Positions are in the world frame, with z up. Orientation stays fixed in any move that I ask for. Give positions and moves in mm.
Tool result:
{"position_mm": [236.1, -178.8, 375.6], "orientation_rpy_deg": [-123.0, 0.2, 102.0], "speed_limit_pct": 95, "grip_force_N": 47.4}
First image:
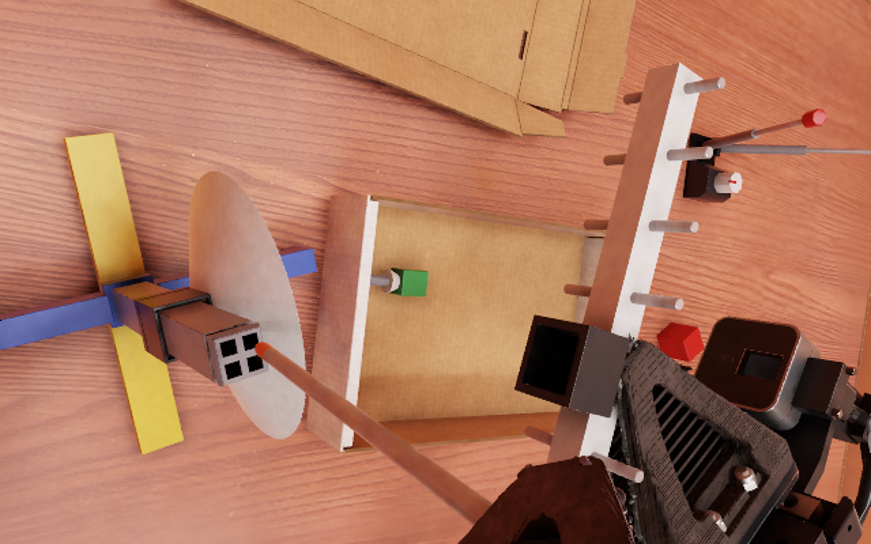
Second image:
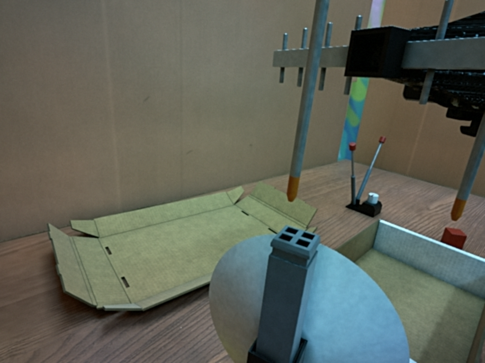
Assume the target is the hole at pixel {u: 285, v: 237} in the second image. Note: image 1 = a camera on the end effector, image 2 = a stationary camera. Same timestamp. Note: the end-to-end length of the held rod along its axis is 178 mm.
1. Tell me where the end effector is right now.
[236.1, -178.8, 375.6]
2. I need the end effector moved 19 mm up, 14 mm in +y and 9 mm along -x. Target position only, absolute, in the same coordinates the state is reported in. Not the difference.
[227.1, -164.8, 394.6]
